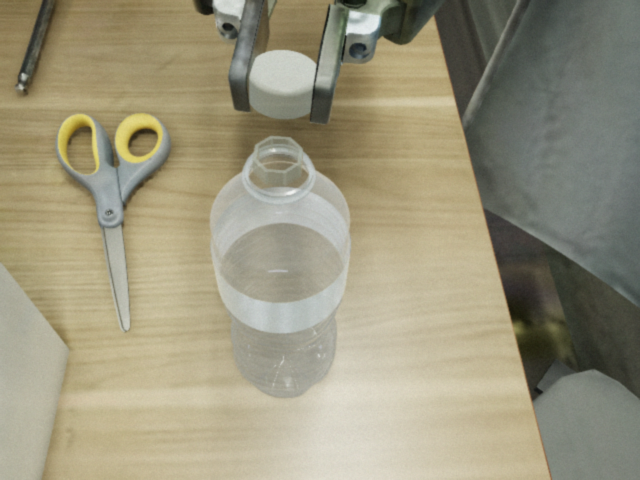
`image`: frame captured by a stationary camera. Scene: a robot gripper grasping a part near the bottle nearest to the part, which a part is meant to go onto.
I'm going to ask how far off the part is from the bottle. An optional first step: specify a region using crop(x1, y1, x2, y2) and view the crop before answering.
crop(190, 20, 350, 180)
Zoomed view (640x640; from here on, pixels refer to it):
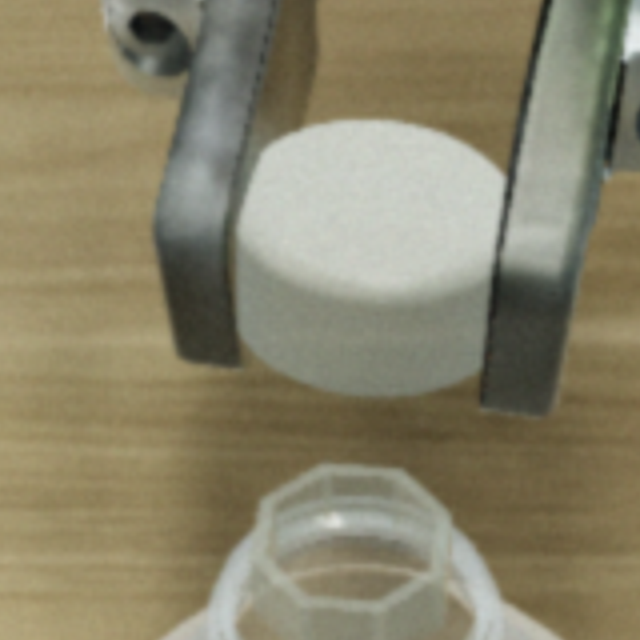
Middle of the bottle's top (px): x=351, y=536
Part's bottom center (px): x=372, y=305
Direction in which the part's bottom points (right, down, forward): [-0.09, 0.62, 0.78]
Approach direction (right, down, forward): [-0.04, 0.56, 0.83]
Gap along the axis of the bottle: 23.8 mm
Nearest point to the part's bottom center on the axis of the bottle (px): x=345, y=351
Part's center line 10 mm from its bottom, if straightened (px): x=370, y=216
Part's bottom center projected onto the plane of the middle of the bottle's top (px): x=375, y=490
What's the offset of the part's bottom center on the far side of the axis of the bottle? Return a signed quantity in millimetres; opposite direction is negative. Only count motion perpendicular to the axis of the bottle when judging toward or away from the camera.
+5.9
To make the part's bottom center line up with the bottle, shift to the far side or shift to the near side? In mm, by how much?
5.9 mm to the near side
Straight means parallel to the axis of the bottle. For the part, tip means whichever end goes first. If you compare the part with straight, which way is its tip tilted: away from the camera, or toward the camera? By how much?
Toward the camera, 4 degrees
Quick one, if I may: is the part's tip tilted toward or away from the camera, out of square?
Toward
